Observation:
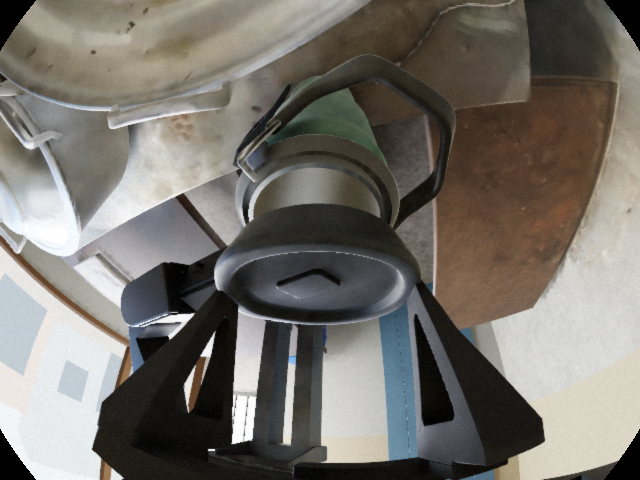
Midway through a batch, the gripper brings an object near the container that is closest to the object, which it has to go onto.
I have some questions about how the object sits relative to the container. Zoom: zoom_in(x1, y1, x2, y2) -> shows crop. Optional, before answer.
zoom_in(170, 80, 470, 380)
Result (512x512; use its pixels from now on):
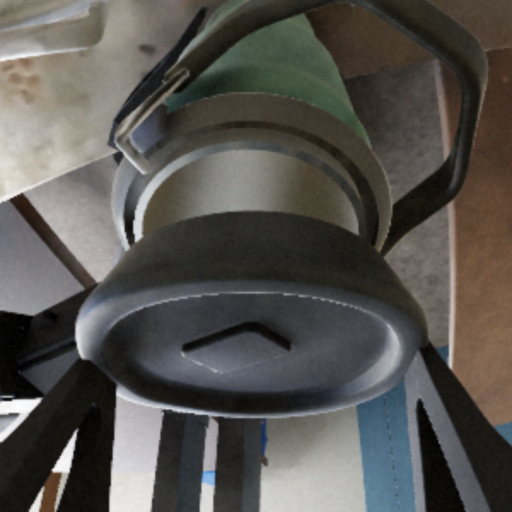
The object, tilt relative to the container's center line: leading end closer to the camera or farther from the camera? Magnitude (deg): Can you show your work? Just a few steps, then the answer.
If it were straight, the object would be seen about 51° from end-on
It's seen about 60° from end-on
Its back end leans 60 - 51 = 9° farther from the camera, so its leading end points closer to the camera
Answer: Closer, 9°
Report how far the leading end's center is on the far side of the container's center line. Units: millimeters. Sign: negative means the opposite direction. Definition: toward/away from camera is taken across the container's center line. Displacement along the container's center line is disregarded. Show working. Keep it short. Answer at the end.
Leading end at (246, 305), container at (249, 244)
Gap along the axis ≈ 19.6 mm
Pushed straight on, it lands at (249, 254)
Its miss has a component of 9.2 px farther from the camera
Scale that way ≈ 2.44 px/mm
Offset = 9.2 / 2.44 = 3.8 mm
Answer: +3.8
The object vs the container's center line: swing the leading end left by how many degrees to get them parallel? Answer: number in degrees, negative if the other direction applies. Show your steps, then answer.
Leading end at (246, 305)
10 mm back along its center line: (246, 338)
If it were straight, that would be at (245, 335)
The difference has a component of 0.8 px right
At about 3.92 px/mm, that's 0.8 / 3.92 = 0.2 mm
Its back end leans asin(0.2 / 10) = 1° that way, so its leading end points left
Answer: -1
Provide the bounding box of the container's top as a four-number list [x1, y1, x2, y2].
[133, 142, 365, 316]
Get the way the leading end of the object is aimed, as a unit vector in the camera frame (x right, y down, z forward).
[0.01, -0.82, 0.57]
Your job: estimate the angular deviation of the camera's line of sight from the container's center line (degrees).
43°
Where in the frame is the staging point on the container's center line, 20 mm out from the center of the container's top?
(247, 297)
